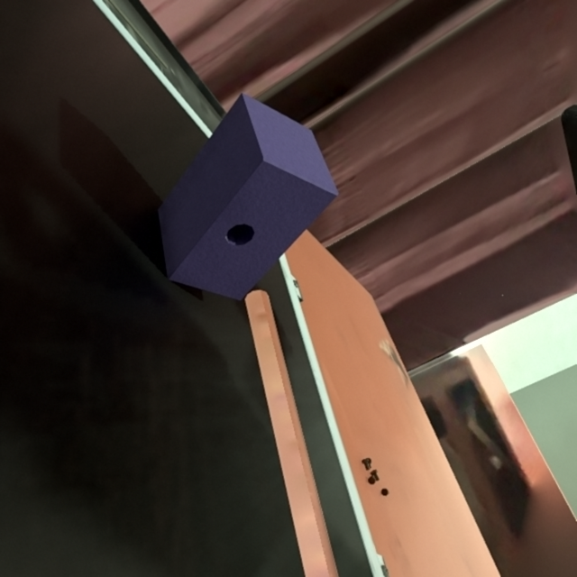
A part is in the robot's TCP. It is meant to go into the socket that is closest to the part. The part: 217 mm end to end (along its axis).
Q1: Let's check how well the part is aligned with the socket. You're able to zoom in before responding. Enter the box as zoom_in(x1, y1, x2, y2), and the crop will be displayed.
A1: zoom_in(140, 190, 330, 380)
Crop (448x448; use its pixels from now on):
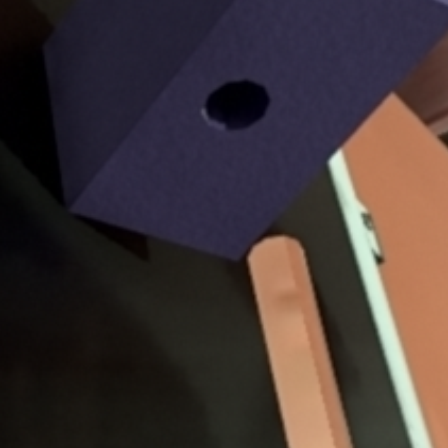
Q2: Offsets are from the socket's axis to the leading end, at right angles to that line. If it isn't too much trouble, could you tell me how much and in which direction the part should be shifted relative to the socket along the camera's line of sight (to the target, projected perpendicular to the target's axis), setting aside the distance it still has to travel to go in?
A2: 4 mm toward the camera
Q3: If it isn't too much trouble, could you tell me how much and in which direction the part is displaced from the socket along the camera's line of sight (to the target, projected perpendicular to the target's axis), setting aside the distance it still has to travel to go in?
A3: 4 mm away from the camera
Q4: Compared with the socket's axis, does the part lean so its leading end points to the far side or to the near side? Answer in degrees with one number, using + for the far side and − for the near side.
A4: 2
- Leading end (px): (275, 253)
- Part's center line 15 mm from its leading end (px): (303, 362)
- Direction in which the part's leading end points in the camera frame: [-0.23, -0.73, 0.64]
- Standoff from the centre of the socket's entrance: 19 mm
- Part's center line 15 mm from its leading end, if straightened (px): (304, 364)
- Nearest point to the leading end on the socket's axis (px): (269, 230)
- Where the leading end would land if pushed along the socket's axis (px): (243, 129)
